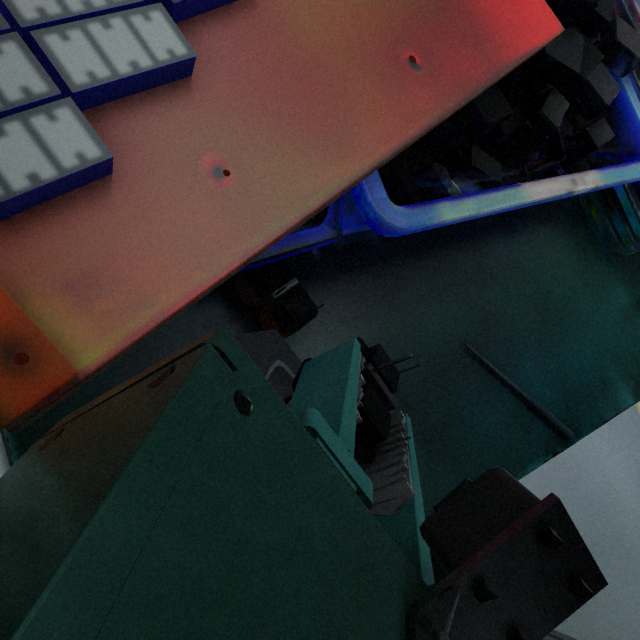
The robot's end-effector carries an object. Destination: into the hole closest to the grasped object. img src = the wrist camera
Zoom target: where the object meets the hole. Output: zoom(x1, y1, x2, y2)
zoom(150, 270, 450, 570)
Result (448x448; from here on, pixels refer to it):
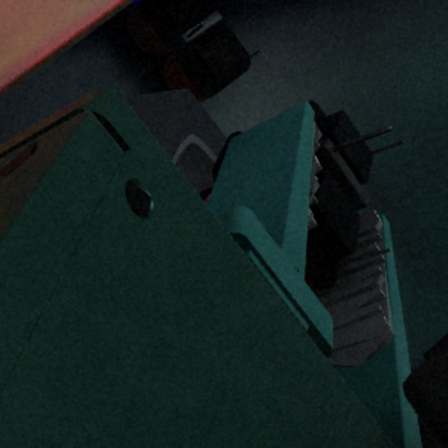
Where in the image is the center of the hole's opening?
(194, 224)
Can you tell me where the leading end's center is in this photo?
(235, 216)
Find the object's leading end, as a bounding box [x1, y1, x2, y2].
[173, 127, 282, 322]
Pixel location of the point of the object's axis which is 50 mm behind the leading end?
(387, 162)
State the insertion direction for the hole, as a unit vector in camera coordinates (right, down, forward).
[-0.80, 0.39, 0.46]
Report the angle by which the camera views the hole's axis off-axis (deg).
53 degrees
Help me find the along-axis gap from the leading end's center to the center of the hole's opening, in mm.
17.2 mm
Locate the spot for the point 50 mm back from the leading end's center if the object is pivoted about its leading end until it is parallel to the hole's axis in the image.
(388, 159)
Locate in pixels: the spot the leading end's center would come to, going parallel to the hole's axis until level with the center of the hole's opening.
(190, 232)
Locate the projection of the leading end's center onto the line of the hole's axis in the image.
(238, 208)
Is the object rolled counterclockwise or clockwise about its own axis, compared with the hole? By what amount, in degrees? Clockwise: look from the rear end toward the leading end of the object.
Clockwise, 2 degrees
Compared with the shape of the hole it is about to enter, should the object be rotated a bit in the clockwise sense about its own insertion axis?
No
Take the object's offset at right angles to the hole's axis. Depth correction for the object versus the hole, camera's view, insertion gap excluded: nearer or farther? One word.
farther
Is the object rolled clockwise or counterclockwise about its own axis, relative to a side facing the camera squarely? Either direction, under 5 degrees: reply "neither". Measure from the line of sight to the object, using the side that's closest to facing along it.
Counterclockwise
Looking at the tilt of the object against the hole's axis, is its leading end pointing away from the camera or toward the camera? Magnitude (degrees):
Away, 1 degree
